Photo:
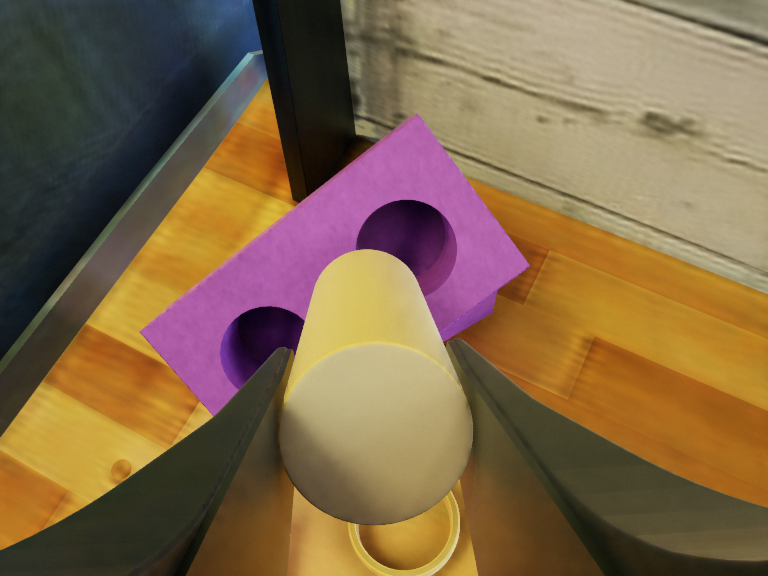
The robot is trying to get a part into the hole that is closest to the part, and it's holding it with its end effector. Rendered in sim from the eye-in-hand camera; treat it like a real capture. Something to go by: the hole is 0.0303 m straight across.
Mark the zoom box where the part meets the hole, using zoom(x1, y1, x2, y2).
zoom(200, 130, 540, 470)
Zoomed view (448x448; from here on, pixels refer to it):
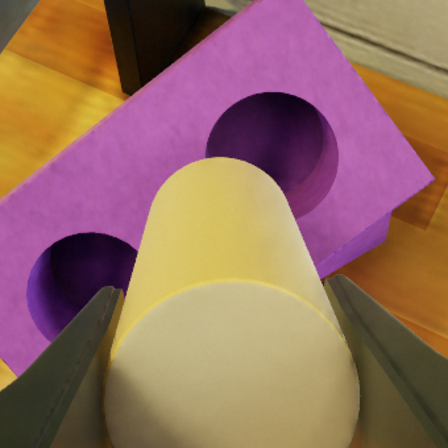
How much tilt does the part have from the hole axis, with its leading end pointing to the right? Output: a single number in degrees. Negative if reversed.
-1
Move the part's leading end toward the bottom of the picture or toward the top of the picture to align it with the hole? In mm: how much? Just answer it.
up, 10 mm
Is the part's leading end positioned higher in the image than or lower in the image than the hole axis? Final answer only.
lower
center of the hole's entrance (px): (271, 158)
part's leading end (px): (220, 228)
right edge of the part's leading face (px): (292, 227)
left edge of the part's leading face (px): (147, 228)
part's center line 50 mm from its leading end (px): (224, 299)
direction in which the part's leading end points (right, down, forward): [-0.04, -0.20, 0.98]
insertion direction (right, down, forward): [-0.03, -0.20, 0.98]
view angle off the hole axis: 9°
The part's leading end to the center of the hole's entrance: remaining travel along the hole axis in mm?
Unclear from nearly end-on: probably 17 to 40 mm. A side view would help.
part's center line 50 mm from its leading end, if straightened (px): (221, 301)
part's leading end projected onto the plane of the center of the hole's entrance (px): (219, 203)
